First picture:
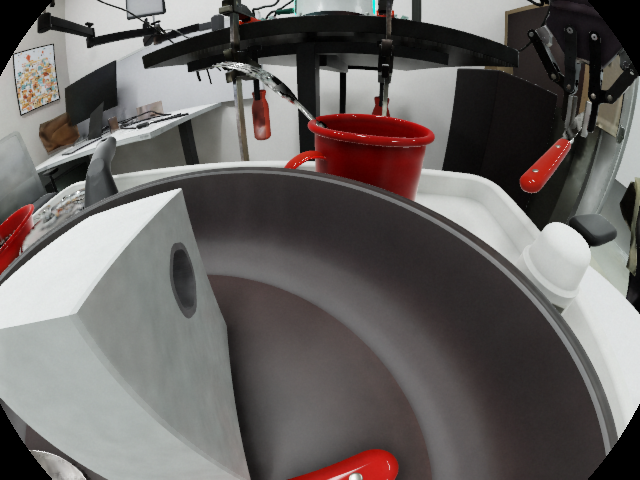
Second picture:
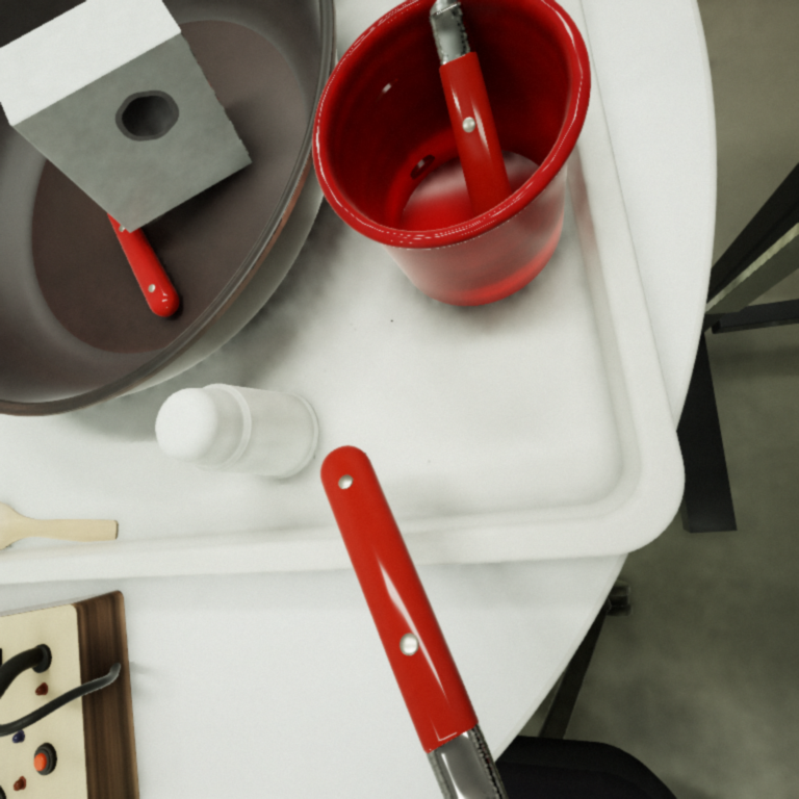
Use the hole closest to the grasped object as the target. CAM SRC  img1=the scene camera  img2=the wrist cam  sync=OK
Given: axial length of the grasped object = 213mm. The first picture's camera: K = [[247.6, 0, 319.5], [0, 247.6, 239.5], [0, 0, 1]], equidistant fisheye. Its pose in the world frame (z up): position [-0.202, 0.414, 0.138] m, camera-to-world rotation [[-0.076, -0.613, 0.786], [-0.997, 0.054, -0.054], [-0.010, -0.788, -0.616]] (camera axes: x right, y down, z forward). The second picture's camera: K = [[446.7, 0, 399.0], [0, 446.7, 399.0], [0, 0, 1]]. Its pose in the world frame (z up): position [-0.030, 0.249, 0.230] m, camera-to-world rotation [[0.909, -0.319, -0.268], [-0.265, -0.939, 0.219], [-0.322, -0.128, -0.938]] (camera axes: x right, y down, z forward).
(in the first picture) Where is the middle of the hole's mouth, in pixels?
(184, 278)
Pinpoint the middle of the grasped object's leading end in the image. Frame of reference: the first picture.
(525, 188)
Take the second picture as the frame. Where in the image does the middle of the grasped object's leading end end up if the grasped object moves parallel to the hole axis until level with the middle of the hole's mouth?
(146, 111)
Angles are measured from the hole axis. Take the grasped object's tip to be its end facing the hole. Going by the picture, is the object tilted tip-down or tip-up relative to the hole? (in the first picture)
tip-down
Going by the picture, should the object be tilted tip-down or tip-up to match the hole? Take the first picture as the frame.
tip-up
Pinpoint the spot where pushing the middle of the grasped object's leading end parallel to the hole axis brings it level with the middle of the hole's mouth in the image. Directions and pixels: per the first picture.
(182, 270)
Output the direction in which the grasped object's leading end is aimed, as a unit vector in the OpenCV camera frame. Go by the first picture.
[-0.84, 0.55, -0.05]
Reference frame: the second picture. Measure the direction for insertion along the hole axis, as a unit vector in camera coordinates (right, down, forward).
[-0.51, -0.81, 0.29]
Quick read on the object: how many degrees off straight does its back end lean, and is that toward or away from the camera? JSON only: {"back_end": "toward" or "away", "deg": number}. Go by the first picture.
{"back_end": "toward", "deg": 13}
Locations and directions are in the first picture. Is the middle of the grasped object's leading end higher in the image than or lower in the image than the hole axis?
Higher
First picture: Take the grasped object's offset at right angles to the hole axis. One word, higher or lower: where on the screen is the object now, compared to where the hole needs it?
higher
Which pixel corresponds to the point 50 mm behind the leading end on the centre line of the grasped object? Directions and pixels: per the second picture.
(391, 583)
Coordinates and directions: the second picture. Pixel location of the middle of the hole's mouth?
(148, 116)
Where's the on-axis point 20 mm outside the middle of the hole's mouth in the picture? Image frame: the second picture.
(163, 143)
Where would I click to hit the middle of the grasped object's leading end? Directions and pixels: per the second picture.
(337, 450)
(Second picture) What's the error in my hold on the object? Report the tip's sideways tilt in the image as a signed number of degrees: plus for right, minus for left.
6°
